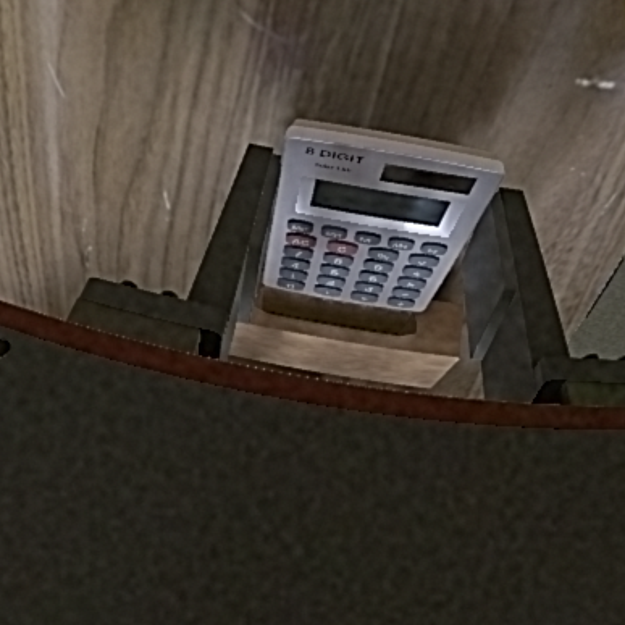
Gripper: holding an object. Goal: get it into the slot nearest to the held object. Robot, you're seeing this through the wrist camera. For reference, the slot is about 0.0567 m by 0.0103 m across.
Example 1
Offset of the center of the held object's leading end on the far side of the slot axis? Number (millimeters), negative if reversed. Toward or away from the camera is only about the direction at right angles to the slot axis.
4.2

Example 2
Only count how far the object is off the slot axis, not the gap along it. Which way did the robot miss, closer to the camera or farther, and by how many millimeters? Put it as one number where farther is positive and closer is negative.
+4.2 mm

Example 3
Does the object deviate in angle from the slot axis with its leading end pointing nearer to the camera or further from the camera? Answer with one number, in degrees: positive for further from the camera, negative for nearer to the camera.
-4

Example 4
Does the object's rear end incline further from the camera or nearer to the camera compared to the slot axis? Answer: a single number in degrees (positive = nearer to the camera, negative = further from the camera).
-4

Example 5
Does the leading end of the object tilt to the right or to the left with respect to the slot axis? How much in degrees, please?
Left, 1°

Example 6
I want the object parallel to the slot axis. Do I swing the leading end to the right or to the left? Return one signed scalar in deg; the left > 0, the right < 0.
-1
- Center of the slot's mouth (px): (336, 312)
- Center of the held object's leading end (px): (343, 293)
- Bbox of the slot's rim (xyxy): [254, 286, 416, 335]
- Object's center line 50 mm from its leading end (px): (371, 220)
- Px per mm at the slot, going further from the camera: 2.7
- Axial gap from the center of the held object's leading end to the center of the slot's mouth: 8.2 mm
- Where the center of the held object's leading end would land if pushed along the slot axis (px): (340, 302)
